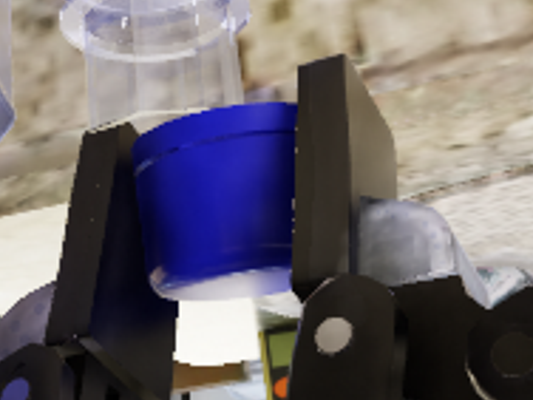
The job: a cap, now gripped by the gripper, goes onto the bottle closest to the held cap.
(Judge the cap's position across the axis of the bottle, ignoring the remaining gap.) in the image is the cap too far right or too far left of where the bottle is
too far right

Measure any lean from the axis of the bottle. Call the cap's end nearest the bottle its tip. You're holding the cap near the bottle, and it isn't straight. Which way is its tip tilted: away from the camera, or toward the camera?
toward

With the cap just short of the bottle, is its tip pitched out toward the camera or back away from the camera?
Out toward the camera

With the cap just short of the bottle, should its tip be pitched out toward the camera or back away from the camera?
Back away from the camera

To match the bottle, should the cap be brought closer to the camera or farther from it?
Farther

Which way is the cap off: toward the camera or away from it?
Toward the camera, 6.2 mm.
